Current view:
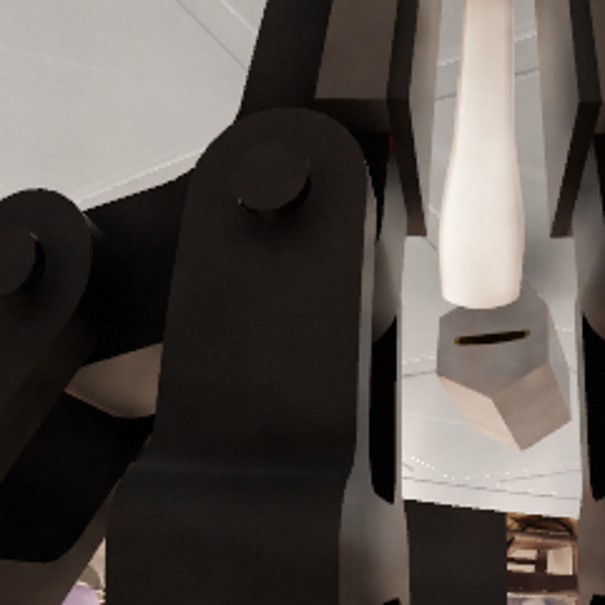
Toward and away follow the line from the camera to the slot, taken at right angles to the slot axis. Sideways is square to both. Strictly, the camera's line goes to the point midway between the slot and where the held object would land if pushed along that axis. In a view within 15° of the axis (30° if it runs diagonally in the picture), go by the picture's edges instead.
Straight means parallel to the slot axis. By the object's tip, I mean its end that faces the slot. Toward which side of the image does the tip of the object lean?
Left
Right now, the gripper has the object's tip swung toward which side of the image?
Left
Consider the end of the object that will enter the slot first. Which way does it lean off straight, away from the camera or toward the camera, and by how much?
Away from the camera, 13.5°
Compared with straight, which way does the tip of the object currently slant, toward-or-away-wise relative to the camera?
Away from the camera
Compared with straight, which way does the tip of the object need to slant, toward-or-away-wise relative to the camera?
Toward the camera
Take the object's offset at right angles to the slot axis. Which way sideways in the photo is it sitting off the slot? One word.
right
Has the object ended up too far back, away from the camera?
No
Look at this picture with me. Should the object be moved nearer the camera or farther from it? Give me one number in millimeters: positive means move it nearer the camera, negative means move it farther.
-4.7 mm
